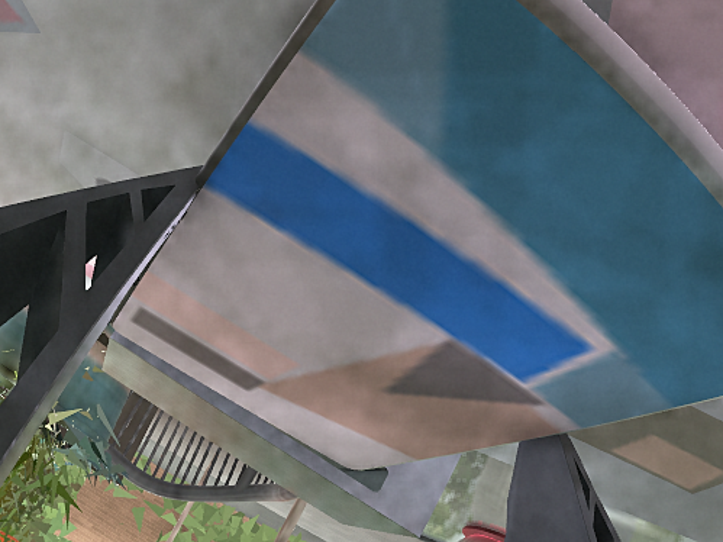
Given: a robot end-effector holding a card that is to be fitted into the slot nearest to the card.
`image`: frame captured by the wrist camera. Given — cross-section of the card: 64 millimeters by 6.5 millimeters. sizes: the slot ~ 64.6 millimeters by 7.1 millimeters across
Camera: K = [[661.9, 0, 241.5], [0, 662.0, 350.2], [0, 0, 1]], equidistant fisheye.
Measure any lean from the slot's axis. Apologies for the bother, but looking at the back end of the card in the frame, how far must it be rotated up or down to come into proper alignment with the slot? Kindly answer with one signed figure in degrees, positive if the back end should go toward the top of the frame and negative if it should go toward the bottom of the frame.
-2°
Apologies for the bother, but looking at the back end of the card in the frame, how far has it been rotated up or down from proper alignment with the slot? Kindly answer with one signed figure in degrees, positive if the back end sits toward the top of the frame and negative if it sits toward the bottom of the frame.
+2°
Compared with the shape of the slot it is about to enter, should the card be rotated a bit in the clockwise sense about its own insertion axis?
Yes
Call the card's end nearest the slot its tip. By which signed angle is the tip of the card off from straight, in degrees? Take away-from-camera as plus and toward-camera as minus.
-8°
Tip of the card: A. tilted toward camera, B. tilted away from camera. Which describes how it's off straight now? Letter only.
A
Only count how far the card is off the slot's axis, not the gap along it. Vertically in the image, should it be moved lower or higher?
Lower
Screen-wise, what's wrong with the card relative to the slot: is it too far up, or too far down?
It's too far up on the screen.
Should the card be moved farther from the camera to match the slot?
Yes
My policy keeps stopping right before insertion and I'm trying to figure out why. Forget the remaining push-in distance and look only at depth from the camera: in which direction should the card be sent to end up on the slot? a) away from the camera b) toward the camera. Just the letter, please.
a
